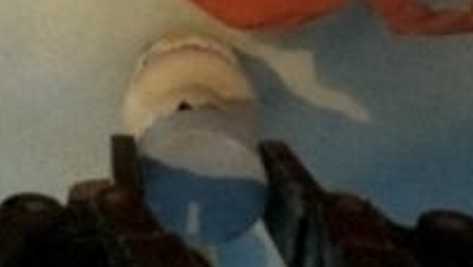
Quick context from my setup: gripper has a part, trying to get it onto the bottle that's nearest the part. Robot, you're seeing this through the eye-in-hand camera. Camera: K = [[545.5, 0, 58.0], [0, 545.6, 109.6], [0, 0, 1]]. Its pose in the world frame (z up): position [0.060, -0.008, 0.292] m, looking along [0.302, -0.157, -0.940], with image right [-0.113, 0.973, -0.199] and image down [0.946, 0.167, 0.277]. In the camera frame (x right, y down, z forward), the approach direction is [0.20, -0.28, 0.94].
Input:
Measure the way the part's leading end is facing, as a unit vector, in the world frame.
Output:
[-0.14, -0.05, -0.99]
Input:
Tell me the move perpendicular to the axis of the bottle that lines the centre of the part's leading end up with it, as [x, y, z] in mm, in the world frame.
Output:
[2.4, 0.5, 0.0]
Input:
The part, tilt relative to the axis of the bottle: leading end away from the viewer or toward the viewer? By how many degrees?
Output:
8° toward
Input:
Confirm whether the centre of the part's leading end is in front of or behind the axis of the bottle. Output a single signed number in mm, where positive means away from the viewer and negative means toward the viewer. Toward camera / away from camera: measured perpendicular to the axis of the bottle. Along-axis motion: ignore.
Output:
-2.4
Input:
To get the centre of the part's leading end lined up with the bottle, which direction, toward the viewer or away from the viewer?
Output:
away
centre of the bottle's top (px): (191, 138)
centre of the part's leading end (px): (194, 166)
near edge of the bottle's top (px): (187, 98)
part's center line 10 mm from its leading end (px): (196, 182)
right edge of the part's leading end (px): (260, 161)
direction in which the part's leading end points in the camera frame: [0.16, -0.41, 0.90]
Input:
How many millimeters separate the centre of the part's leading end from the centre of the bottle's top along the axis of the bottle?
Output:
Can't tell exactly at this size: probably 15 to 37 mm. A closer look would settle it.
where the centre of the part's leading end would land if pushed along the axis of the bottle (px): (191, 132)
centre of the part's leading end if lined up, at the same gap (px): (194, 173)
